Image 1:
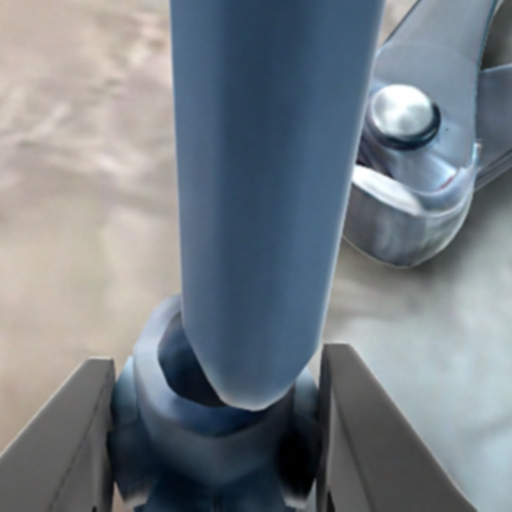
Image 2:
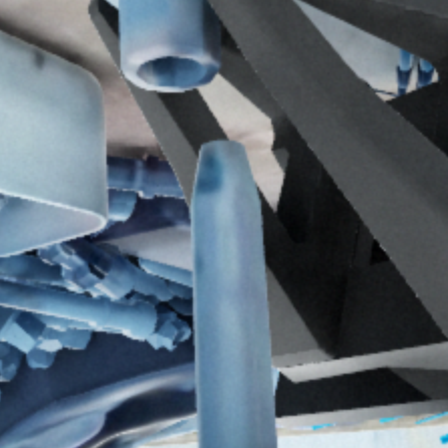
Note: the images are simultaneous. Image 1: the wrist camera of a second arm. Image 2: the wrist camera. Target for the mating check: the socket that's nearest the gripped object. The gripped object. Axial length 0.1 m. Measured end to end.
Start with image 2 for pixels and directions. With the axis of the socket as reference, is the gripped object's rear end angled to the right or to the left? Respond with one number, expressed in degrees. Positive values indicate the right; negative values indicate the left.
0

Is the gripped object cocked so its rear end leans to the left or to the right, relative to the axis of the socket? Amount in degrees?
0°

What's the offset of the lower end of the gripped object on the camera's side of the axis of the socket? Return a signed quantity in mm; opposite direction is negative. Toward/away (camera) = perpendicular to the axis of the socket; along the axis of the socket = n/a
-2.6

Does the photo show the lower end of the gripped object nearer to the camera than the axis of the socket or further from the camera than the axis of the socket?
Further

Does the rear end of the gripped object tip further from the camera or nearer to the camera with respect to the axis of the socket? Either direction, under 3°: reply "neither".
neither

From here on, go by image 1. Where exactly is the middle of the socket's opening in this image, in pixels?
(215, 352)

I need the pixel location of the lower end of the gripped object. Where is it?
(250, 369)

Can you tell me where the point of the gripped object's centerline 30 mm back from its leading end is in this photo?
(267, 136)

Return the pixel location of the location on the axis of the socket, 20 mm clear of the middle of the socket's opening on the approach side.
(216, 236)

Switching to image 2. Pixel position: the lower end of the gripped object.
(222, 148)

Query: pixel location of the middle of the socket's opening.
(171, 72)

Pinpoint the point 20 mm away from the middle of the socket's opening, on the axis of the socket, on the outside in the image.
(176, 197)

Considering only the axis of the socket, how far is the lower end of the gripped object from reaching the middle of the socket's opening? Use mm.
11.7 mm

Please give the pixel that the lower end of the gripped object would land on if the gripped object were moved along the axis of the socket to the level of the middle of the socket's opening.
(218, 77)

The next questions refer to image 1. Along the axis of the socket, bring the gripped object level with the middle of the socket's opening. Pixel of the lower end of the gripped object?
(246, 426)

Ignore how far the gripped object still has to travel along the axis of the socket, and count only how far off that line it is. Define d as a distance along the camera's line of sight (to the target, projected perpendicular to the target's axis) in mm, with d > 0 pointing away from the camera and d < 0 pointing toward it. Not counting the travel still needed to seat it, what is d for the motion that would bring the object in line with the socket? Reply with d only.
6.9

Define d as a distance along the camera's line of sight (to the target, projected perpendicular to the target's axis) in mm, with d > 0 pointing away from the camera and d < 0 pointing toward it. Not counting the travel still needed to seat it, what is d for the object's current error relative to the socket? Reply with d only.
-6.9
